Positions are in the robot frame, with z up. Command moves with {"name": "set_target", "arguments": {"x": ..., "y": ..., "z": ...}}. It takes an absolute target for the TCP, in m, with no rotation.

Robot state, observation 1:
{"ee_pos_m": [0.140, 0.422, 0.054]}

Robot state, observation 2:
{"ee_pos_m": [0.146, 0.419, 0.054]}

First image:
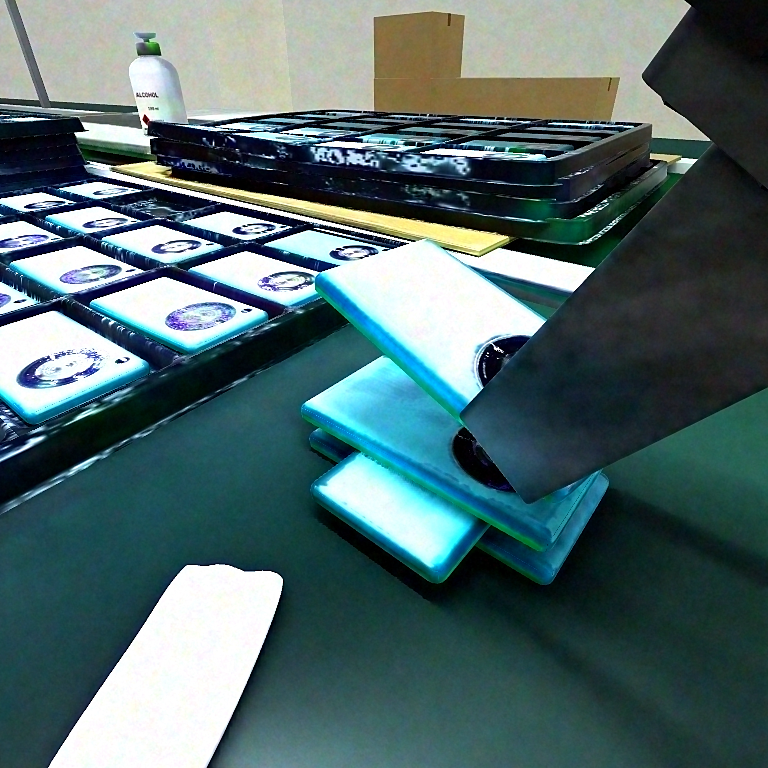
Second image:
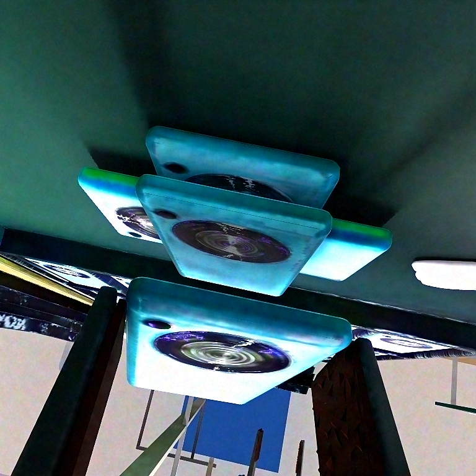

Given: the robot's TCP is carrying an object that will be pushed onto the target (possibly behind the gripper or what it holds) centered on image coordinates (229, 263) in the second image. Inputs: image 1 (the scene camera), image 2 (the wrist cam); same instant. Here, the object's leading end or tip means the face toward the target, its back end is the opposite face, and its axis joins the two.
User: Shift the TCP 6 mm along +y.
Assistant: {"name": "set_target", "arguments": {"x": 0.146, "y": 0.425, "z": 0.054}}

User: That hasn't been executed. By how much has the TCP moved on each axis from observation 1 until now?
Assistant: [0.006, -0.003, 0.000]
